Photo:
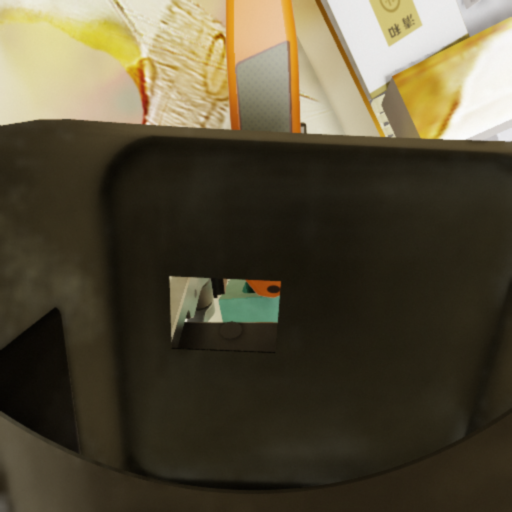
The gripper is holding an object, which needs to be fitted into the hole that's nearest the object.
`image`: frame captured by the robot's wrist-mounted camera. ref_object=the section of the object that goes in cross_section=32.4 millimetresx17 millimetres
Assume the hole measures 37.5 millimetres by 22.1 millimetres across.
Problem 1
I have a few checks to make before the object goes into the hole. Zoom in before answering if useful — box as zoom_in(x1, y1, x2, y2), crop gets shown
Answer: zoom_in(80, 70, 370, 360)
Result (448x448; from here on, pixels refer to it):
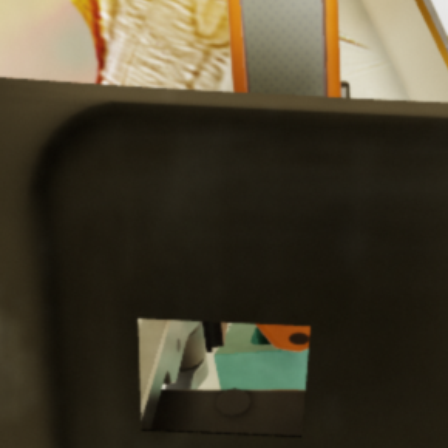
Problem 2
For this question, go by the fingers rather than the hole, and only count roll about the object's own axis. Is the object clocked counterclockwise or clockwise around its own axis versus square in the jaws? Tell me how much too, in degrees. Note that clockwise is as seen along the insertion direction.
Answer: 4° clockwise
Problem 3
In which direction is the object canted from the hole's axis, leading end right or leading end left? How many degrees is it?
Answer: 5° left
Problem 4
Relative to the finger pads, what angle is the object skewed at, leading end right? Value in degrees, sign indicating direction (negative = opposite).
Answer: 2
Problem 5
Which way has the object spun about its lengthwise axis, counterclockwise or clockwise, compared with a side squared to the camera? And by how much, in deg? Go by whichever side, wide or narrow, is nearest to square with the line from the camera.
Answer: 5° clockwise
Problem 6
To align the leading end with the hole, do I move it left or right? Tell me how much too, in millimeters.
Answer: 1.8 mm right
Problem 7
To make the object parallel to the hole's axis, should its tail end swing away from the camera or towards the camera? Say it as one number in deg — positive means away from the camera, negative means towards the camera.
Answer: 11
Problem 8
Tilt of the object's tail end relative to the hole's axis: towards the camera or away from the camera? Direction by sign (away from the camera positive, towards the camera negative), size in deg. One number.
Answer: -11
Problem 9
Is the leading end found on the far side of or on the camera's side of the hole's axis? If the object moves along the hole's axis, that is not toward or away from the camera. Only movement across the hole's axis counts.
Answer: camera's side
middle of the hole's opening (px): (297, 330)
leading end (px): (294, 342)
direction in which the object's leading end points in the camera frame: [0.06, 0.87, 0.50]
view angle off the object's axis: 54°
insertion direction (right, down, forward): [0.15, 0.94, 0.32]
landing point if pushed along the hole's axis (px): (296, 352)
